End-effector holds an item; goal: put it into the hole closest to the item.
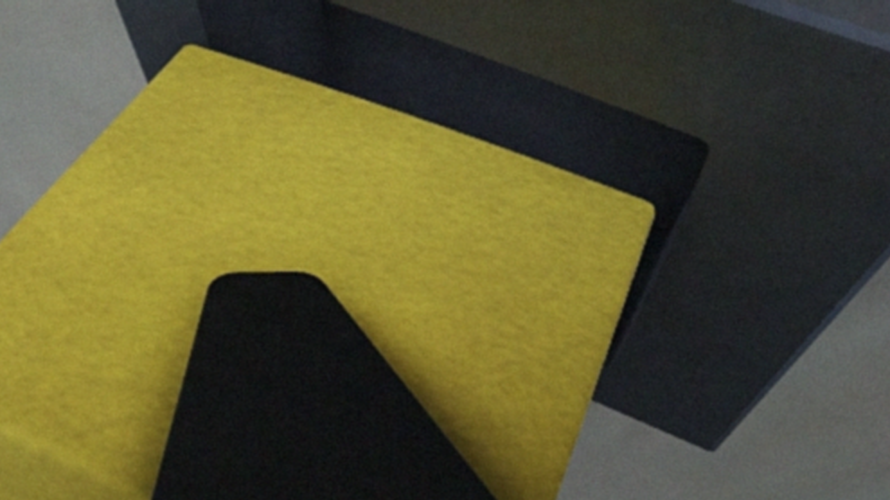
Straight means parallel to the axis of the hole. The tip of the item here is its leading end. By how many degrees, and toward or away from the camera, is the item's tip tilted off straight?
19.1 degrees, away from the camera.
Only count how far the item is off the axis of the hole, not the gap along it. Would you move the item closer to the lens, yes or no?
Yes
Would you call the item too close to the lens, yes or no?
No
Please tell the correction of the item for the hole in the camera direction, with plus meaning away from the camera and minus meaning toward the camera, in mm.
-4.6 mm
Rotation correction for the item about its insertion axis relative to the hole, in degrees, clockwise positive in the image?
-1.7
